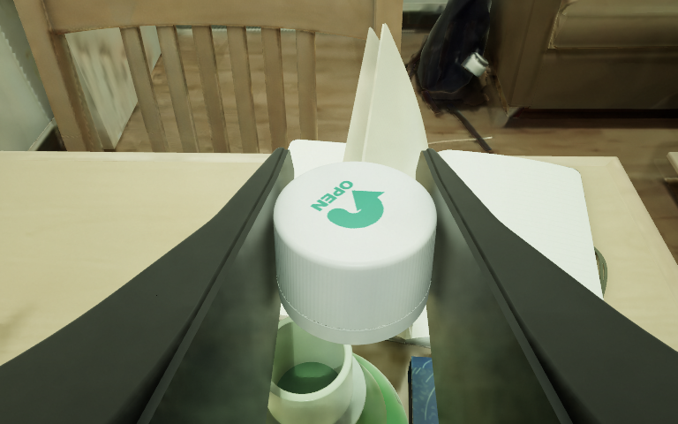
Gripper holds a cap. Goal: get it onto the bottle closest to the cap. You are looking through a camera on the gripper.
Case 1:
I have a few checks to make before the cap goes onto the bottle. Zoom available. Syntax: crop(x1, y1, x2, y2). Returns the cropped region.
crop(160, 54, 530, 424)
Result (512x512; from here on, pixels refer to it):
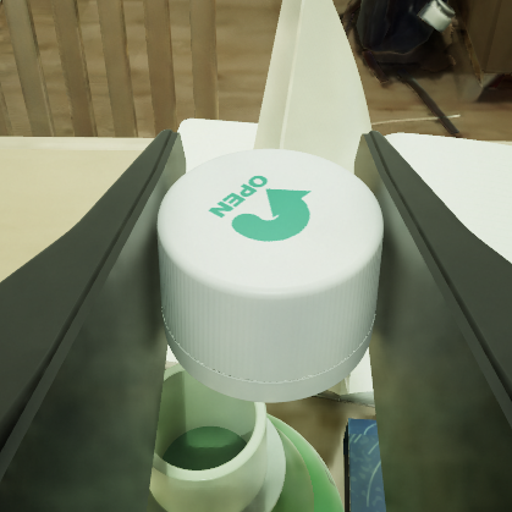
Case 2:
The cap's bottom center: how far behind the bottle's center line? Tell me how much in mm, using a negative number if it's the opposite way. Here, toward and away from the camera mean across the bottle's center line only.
-3.3
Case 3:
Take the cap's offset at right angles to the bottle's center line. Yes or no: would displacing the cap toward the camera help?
No
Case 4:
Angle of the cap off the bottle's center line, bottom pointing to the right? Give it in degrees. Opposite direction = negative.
-1
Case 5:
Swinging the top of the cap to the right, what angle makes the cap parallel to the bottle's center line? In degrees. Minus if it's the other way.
-1
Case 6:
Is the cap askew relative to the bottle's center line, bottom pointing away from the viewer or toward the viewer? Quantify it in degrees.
5° toward
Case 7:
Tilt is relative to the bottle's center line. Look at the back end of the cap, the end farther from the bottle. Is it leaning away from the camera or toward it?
Away
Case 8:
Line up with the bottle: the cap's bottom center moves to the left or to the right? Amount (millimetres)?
12.5 mm left
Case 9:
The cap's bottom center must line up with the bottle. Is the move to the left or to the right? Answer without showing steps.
Left
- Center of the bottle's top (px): (199, 415)
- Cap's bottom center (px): (268, 315)
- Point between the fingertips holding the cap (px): (264, 145)
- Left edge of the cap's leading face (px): (164, 322)
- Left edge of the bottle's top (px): (132, 421)
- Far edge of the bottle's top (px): (197, 357)
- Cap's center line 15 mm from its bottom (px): (269, 241)
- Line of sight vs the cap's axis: 41°
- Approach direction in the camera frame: [0.02, 0.70, 0.71]
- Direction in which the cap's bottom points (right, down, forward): [0.01, 0.76, 0.65]
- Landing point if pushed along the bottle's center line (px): (267, 426)
